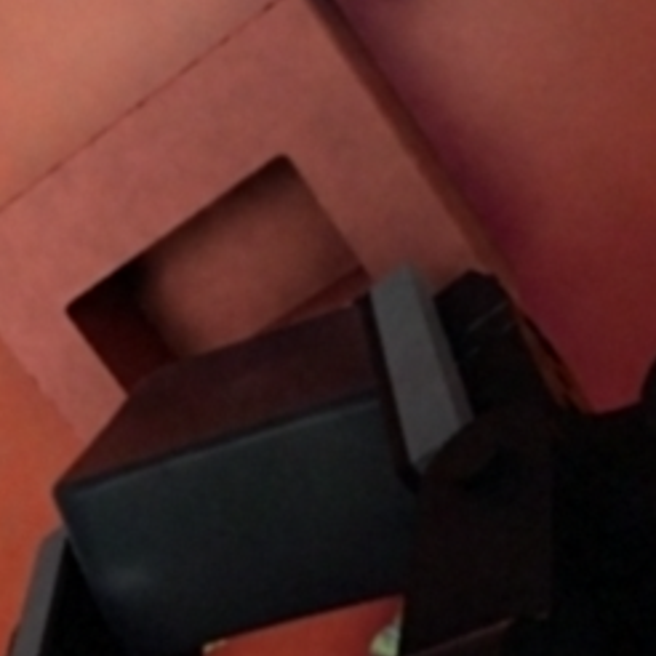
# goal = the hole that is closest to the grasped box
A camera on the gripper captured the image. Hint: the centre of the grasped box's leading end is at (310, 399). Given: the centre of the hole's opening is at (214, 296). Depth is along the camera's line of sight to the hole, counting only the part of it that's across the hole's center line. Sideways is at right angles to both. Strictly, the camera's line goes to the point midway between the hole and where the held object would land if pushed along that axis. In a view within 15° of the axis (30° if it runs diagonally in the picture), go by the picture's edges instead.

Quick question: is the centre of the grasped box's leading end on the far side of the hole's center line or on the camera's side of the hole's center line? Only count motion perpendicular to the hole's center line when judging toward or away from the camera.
far side
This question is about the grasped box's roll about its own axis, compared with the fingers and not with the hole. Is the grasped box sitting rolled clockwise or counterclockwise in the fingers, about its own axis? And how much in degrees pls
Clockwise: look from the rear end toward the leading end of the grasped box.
19.2° clockwise
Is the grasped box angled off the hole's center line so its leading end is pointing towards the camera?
no
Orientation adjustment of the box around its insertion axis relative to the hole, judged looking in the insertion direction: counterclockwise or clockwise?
counterclockwise
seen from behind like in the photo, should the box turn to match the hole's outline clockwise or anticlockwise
anticlockwise
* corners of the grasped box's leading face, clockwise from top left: (149, 368), (421, 279), (474, 431), (207, 510)
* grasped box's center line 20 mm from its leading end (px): (289, 451)
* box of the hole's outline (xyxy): [60, 150, 377, 429]
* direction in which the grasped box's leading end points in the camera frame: [0.13, -0.27, 0.95]
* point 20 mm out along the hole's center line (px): (183, 334)
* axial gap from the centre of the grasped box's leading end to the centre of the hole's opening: 15 mm
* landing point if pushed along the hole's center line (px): (323, 366)
